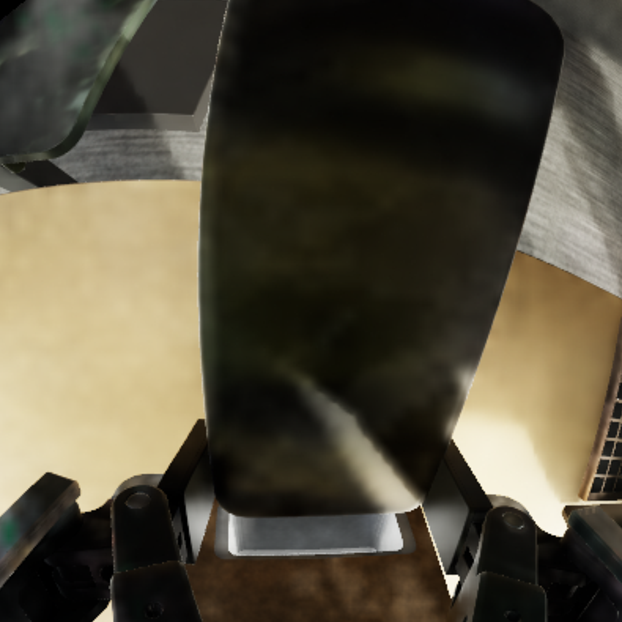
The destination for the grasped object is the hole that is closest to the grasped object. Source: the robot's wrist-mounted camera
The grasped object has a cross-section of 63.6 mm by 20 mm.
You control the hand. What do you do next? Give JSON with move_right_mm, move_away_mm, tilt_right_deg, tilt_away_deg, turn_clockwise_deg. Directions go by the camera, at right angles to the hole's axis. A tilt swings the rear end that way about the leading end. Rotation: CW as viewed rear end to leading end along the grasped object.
{"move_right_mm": 0.1, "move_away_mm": 8.6, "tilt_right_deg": 0, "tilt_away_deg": 1, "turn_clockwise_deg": 0}
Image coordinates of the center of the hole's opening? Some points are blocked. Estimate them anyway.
(315, 528)
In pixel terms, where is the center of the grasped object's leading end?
(319, 494)
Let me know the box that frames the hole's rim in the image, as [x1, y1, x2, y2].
[226, 503, 405, 555]
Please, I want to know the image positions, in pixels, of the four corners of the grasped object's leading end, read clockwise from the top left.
(234, 473), (395, 472), (408, 516), (231, 520)
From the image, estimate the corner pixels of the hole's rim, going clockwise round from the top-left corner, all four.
(230, 504), (392, 503), (405, 549), (226, 555)
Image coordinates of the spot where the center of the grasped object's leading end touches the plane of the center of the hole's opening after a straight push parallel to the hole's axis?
(313, 546)
